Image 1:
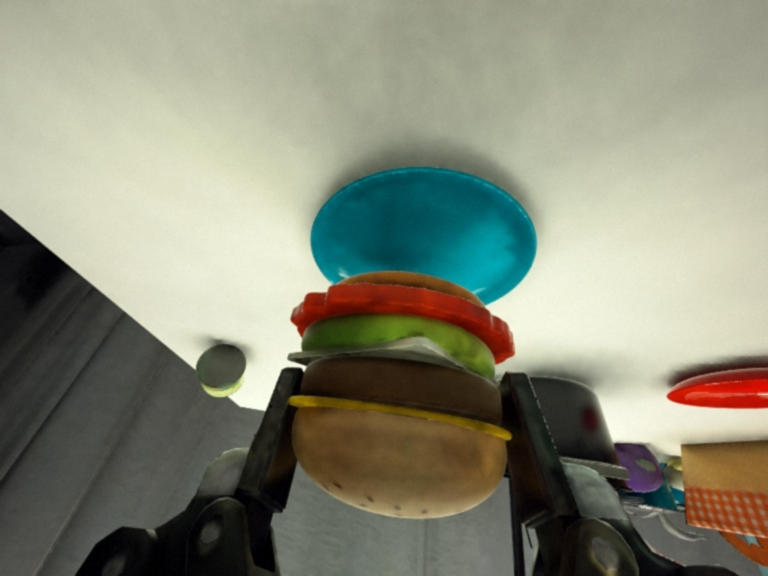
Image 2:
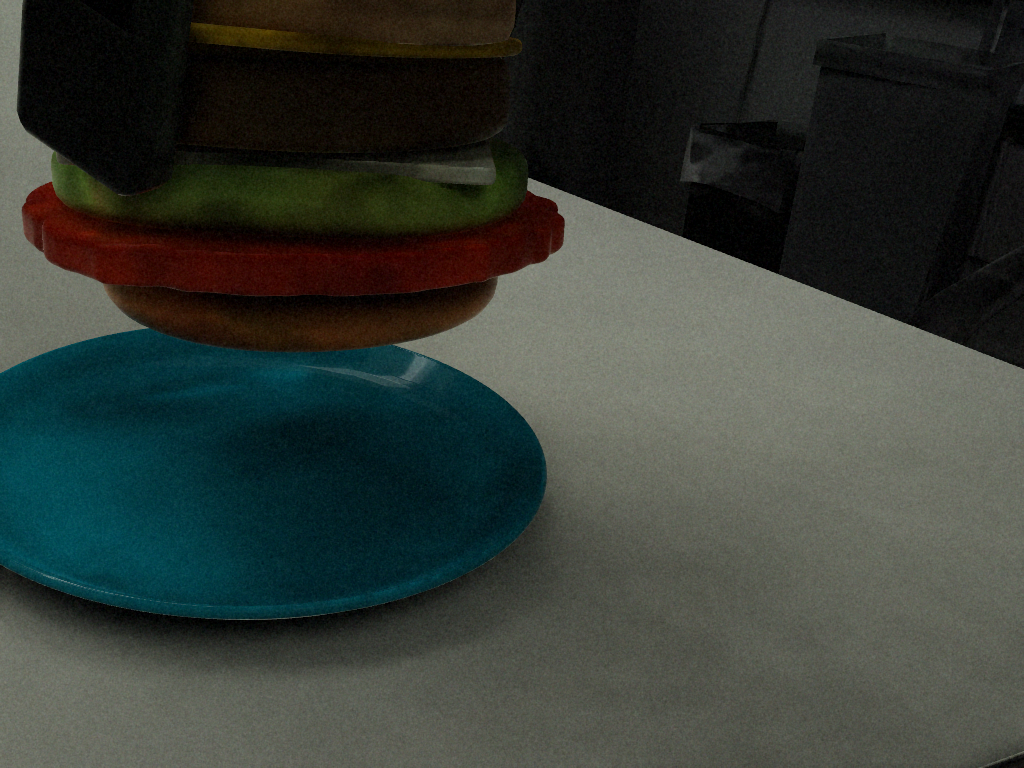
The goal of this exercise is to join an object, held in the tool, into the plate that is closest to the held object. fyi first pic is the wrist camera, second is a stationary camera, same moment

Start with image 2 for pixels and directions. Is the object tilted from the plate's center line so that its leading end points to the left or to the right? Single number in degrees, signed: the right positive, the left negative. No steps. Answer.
4
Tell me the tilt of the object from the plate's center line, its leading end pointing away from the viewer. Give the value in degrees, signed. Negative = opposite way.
-4
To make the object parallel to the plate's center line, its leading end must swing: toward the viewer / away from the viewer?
Away
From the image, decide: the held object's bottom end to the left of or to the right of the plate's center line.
Right
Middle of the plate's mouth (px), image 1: (418, 265)
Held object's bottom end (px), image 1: (403, 307)
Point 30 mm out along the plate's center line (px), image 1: (414, 322)
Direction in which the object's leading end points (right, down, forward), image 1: [0.12, -0.88, 0.46]
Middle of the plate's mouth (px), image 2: (256, 436)
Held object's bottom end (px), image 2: (304, 296)
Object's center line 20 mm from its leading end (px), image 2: (303, 174)
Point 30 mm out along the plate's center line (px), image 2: (264, 272)
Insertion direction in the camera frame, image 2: [-0.14, 0.91, 0.40]
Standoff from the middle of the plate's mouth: 26.2 mm
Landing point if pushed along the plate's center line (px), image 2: (295, 436)
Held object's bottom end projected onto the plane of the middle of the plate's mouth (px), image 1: (408, 258)
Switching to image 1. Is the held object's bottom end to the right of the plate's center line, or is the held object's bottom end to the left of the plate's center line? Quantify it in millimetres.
Left, 4.8 mm
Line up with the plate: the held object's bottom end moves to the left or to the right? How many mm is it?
Right, 4.8 mm
